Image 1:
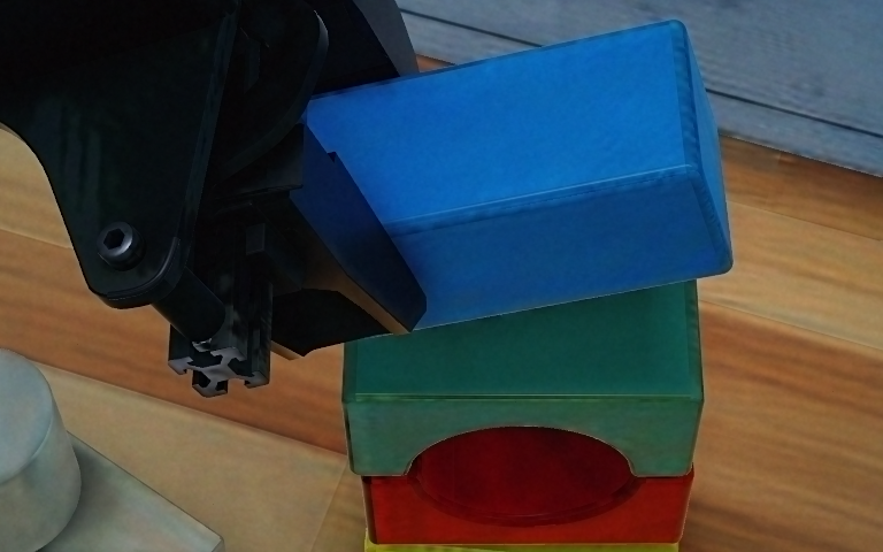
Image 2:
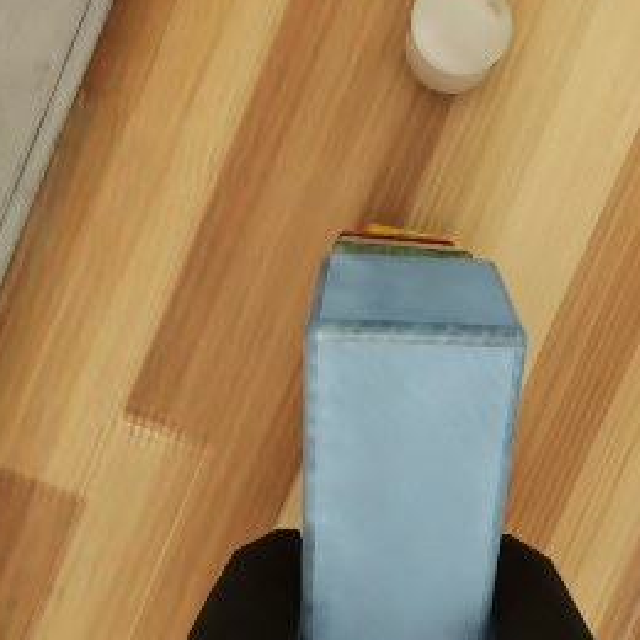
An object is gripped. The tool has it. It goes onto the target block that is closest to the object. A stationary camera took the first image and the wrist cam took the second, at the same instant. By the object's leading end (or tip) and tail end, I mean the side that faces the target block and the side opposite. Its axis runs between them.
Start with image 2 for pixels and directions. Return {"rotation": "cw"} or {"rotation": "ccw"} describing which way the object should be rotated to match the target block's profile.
{"rotation": "cw"}

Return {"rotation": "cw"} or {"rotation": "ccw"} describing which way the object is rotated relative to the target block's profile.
{"rotation": "ccw"}

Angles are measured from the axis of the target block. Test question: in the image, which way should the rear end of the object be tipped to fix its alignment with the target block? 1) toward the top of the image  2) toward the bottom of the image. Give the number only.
1

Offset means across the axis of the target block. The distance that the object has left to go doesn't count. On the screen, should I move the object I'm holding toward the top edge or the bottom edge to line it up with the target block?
bottom

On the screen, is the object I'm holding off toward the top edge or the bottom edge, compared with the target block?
top
